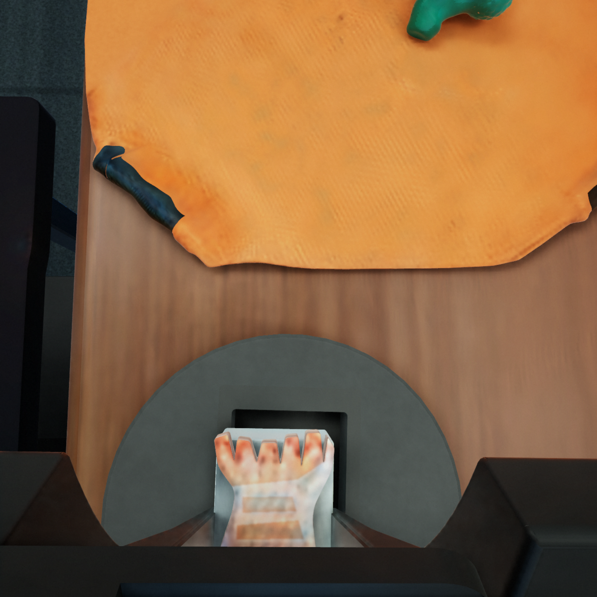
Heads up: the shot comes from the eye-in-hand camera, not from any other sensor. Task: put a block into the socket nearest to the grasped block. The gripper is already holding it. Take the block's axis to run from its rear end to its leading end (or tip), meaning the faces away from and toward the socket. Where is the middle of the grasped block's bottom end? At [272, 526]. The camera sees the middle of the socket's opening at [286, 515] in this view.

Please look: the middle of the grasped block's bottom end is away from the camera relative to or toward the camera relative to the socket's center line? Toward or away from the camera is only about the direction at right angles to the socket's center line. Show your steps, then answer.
Leading end at [272, 526], socket at [286, 515]
Gap along the axis ≈ 1.2 mm
Pushed straight in, it lands at [272, 525]
Its miss has a component of 8.7 px away from the camera
Scale that way ≈ 2.97 px/mm
Offset = 8.7 / 2.97 = 2.9 mm
Final answer: Away

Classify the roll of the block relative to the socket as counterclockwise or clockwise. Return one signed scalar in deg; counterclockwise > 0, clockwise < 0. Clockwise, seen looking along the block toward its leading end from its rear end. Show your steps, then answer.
Across its leading end, its midline runs from [220, 526] to [324, 527]
Matched to the socket, that would run from [220, 525] to [324, 527]
So it's rolled about 1° counterclockwise
Final answer: 1

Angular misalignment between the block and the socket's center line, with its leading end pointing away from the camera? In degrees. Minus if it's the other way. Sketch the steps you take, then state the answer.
Leading end at [272, 526]
10 mm back along its center line: [272, 538]
If it were straight, that would be at [272, 538]
The difference has a component of 0.0 px away from the camera
At about 3.21 px/mm, that's 0.0 / 3.21 = 0.0 mm
Its rear end leans asin(0.0 / 10) = 0° that way
Final answer: 0
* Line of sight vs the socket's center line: 19 deg
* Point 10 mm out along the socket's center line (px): [287, 526]
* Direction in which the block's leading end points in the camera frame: [-0.05, 0.11, 0.99]
